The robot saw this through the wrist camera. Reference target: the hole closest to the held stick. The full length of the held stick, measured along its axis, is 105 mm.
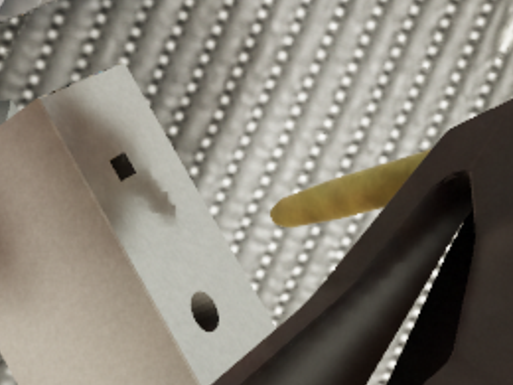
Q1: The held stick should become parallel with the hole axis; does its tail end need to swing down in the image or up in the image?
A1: up

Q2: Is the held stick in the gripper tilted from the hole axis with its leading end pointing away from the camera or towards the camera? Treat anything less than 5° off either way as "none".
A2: away

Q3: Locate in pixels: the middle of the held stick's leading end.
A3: [276, 216]

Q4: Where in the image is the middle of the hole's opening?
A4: [204, 311]

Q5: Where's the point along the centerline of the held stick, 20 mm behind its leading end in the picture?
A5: [353, 194]

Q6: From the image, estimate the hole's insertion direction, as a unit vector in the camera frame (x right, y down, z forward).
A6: [-0.70, 0.47, 0.54]

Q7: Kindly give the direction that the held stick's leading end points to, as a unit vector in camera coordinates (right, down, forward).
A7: [-0.62, 0.33, 0.72]

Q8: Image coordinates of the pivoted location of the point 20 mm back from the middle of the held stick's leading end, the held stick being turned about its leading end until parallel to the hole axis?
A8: [362, 171]

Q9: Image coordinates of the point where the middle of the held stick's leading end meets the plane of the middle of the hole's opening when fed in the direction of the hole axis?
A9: [184, 263]

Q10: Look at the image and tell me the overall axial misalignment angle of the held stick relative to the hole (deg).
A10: 14°
